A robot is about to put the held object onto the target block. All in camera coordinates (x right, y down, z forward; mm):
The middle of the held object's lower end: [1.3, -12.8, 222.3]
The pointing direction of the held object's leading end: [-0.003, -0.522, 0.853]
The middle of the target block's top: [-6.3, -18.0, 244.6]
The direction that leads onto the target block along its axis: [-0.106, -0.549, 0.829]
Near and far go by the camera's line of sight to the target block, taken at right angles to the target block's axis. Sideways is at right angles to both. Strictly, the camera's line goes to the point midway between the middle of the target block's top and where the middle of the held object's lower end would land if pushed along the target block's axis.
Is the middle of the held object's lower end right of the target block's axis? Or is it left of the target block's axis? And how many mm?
Right, 6.6 mm

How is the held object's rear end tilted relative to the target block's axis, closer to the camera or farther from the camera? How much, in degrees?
Closer, 3°

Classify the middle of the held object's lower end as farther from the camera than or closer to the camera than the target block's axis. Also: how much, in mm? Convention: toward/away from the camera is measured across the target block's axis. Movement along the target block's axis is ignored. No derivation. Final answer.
Closer, 7.0 mm

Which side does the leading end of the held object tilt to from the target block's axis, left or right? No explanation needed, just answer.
Right
